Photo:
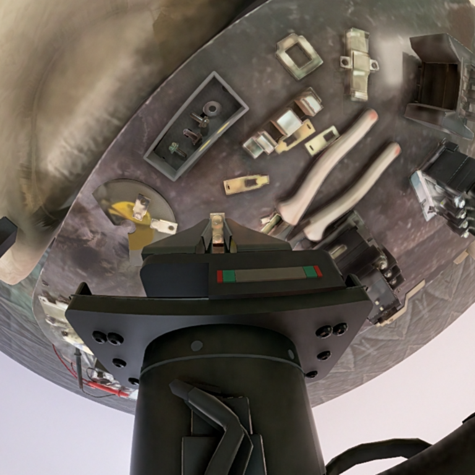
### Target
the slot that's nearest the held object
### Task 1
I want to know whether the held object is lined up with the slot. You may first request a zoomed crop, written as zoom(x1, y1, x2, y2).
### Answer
zoom(160, 170, 260, 270)
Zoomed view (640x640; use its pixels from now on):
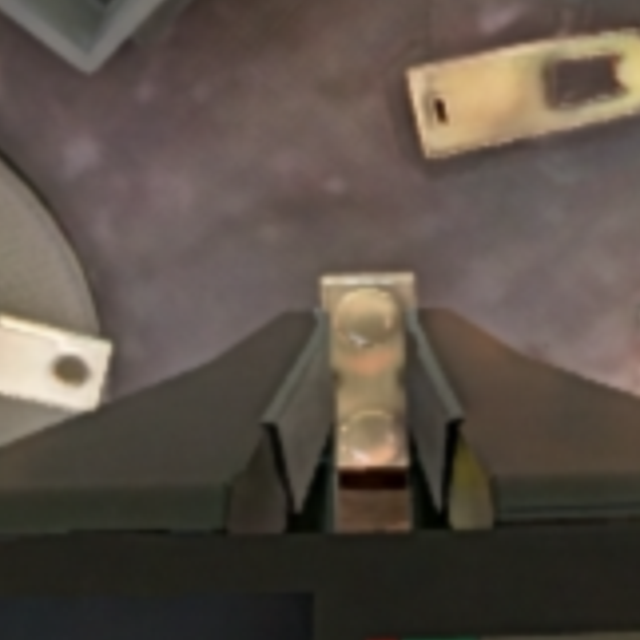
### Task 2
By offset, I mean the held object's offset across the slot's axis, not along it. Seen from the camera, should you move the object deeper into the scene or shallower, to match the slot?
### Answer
Deeper
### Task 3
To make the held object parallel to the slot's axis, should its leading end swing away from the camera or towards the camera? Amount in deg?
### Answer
0.5° towards
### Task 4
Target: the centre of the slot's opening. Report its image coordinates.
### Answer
(373, 481)
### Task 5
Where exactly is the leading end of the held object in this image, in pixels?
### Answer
(372, 465)
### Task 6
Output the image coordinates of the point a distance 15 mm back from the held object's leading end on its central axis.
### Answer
(369, 349)
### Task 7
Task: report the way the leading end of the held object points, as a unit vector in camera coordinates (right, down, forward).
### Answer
[-0.02, 0.84, 0.55]
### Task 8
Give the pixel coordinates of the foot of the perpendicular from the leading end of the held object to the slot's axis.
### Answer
(373, 439)
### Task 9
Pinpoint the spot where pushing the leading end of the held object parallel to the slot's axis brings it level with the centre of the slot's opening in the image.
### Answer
(372, 508)
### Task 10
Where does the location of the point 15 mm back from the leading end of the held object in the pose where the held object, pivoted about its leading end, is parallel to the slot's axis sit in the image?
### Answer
(373, 349)
